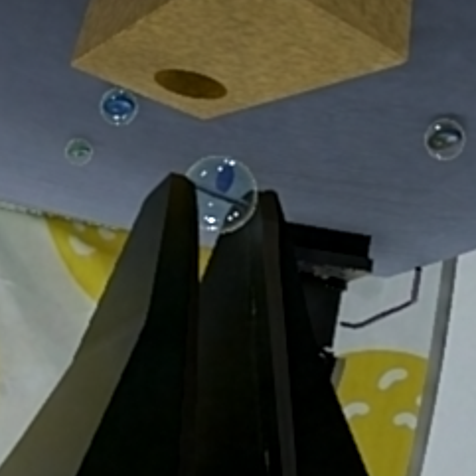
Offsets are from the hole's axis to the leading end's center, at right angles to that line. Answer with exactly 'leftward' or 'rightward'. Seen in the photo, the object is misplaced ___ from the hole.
rightward
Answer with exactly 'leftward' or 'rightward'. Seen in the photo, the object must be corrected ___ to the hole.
leftward
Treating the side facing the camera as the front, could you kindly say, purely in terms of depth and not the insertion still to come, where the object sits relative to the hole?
In front of it
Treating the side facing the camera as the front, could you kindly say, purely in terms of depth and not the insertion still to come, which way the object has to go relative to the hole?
Toward the back
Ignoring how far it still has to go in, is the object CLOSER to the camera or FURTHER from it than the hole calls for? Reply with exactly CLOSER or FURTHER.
CLOSER
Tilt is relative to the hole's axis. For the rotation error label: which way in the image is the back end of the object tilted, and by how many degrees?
Left, 9°
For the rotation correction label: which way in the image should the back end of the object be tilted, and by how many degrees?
Right, 9°
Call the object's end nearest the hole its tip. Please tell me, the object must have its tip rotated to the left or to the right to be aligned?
To the left.
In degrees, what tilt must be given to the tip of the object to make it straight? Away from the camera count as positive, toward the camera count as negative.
+16°
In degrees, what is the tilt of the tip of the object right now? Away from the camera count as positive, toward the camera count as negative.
-16°
